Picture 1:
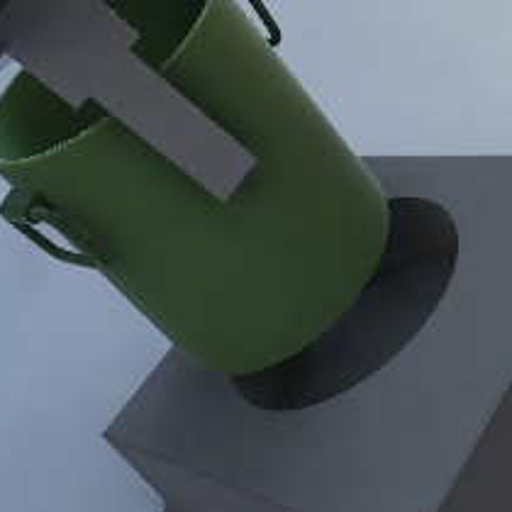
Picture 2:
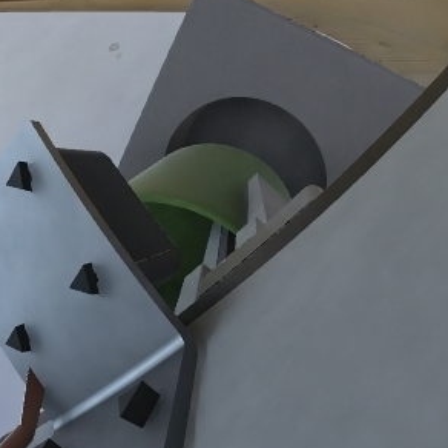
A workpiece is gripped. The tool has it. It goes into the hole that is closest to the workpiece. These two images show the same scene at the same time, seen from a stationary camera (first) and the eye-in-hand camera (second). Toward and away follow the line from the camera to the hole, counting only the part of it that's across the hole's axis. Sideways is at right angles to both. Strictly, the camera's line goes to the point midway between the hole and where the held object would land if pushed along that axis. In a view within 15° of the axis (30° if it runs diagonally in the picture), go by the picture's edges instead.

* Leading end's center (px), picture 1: (282, 265)
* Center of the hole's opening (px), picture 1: (340, 295)
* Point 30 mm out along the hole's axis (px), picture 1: (282, 222)
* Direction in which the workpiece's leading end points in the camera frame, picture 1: [0.53, 0.73, 0.43]
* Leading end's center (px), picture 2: (213, 223)
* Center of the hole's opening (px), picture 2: (241, 180)
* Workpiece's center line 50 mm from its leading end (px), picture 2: (188, 266)
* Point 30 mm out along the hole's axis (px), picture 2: (225, 201)
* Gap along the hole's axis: 8 mm
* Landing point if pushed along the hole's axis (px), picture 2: (217, 217)
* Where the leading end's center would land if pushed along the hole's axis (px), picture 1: (297, 284)

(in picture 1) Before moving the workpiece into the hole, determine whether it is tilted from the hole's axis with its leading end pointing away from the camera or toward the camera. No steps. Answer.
Away

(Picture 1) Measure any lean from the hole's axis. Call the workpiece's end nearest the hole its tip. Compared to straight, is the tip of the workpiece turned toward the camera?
No

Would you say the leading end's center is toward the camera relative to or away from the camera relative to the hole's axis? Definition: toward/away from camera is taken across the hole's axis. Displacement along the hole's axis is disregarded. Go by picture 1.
Away

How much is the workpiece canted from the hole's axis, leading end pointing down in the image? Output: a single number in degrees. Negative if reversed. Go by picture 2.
2

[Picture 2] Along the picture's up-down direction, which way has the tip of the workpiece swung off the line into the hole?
Downward
